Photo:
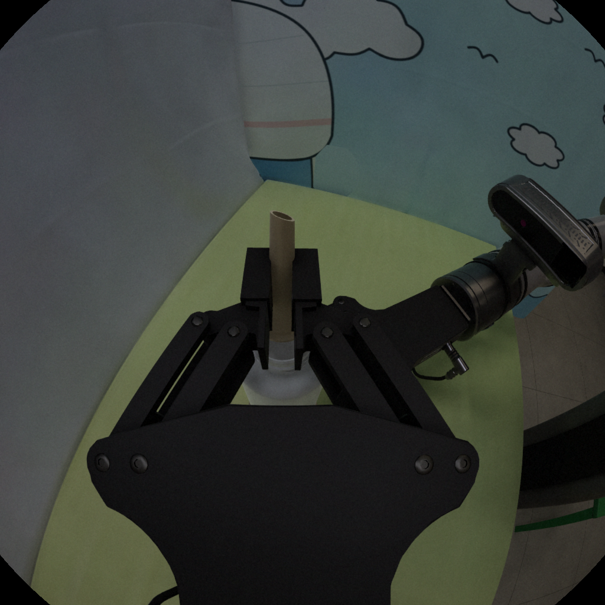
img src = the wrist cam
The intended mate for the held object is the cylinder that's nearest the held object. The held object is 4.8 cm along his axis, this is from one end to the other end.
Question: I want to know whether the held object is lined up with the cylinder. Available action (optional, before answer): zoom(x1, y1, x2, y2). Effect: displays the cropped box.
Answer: zoom(140, 140, 420, 420)
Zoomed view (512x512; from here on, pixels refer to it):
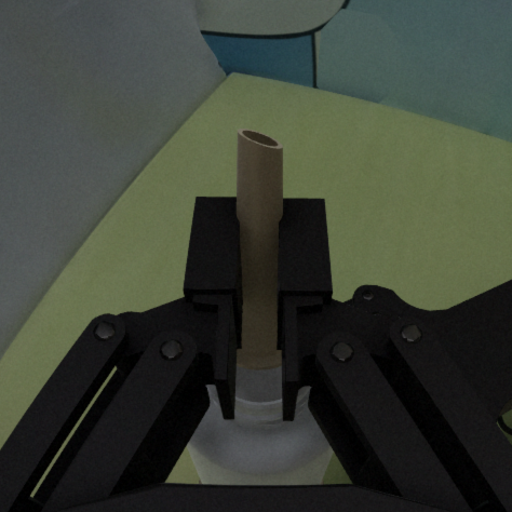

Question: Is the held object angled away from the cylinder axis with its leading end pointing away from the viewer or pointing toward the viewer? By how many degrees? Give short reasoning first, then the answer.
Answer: If it were straight, the held object would be seen about 33° from end-on
It's seen about 36° from end-on
Its rear end leans 36 - 33 = 3° away from the viewer, so its leading end points toward the viewer
Answer: toward, 3 deg

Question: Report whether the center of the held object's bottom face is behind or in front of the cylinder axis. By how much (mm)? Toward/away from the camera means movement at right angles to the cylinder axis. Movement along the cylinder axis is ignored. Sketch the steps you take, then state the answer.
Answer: Leading end at [259, 326], cylinder at [260, 355]
Gap along the axis ≈ 1.2 mm
Pushed straight on, it lands at [259, 329]
Its miss has a component of 26.4 px away from the viewer
Scale that way ≈ 4.04 px/mm
Offset = 26.4 / 4.04 = 6.5 mm
Answer: behind, 6.5 mm

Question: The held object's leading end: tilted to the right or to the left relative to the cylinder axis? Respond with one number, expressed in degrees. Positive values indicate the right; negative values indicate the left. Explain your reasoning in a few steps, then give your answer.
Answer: Leading end at [259, 326]
30 mm back along its center line: [259, 221]
If it were straight, that would be at [260, 226]
The difference has a component of 1.1 px to the left
At about 6.03 px/mm, that's 1.1 / 6.03 = 0.2 mm
Its rear end leans asin(0.2 / 30) = 0° that way
Answer: 0
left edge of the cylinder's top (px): [203, 355]
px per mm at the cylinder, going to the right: 4.8
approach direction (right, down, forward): [-0.06, 0.60, 0.80]
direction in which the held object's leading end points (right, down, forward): [-0.06, 0.63, 0.78]
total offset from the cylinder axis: 6.5 mm
